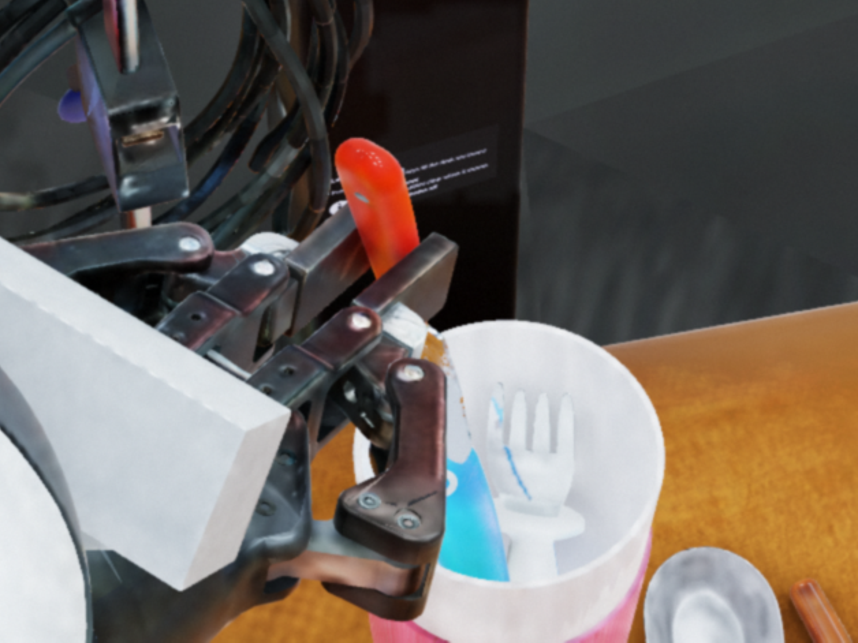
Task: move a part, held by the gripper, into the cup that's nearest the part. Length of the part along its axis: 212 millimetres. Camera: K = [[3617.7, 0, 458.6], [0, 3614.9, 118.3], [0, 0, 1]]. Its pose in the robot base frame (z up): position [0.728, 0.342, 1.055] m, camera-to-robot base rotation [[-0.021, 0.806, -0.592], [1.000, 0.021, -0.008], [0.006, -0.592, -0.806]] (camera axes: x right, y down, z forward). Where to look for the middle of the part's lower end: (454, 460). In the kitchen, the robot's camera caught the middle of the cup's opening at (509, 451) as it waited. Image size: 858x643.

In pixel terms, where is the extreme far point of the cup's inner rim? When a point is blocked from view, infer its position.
(511, 327)

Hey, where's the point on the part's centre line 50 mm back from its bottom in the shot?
(435, 398)

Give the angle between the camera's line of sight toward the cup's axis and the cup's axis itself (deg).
31 degrees

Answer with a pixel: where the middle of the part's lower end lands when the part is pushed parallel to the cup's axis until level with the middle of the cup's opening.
(454, 465)

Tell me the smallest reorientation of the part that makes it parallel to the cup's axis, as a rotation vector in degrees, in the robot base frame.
[-6, -11, 0]

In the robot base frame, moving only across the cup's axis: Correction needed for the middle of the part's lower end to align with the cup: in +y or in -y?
+y

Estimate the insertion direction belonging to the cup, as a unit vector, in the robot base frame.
[0.00, 0.00, -1.00]

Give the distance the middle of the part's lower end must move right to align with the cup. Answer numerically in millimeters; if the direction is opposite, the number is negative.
15.6

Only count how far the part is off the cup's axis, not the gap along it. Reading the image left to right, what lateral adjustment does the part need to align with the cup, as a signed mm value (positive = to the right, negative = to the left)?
+15.6 mm

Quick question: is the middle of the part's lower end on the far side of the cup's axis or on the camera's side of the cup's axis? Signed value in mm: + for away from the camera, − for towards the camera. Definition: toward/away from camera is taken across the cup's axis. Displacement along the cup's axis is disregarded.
-5.1

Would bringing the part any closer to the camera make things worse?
Yes

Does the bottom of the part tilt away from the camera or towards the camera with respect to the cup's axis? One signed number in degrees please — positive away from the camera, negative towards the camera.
11

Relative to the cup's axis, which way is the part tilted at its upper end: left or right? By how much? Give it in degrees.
Left, 6 degrees

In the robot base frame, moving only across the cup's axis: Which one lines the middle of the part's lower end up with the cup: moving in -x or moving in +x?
-x

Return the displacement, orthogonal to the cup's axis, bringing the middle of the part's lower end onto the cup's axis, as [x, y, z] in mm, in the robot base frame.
[-5.0, 15.6, 0.0]
